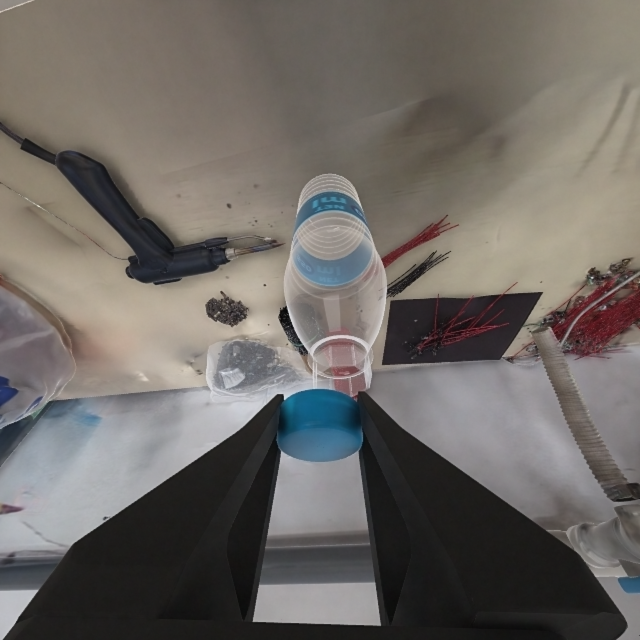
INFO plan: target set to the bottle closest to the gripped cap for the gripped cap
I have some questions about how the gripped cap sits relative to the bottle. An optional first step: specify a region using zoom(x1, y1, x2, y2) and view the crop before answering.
zoom(210, 300, 380, 470)
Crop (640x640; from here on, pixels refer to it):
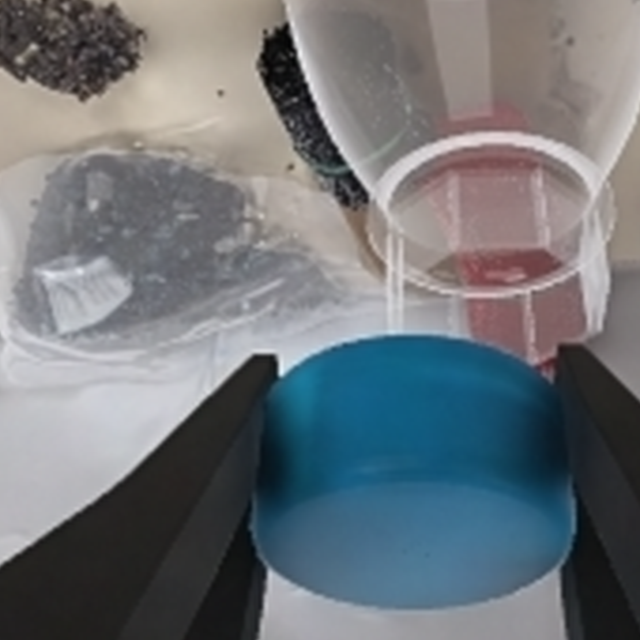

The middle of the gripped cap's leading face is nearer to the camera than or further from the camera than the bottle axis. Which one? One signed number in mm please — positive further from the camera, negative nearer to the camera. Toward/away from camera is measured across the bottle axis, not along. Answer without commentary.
2

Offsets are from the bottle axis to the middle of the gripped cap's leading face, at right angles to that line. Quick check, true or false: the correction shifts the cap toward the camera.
True

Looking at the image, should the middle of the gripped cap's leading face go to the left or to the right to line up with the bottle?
right

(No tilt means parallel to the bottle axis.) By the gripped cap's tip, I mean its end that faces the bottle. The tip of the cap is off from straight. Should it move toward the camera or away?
toward
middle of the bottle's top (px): (496, 309)
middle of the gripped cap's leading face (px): (413, 418)
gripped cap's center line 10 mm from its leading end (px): (413, 509)
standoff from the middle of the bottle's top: 12 mm
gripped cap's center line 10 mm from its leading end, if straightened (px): (413, 510)
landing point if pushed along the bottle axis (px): (413, 322)
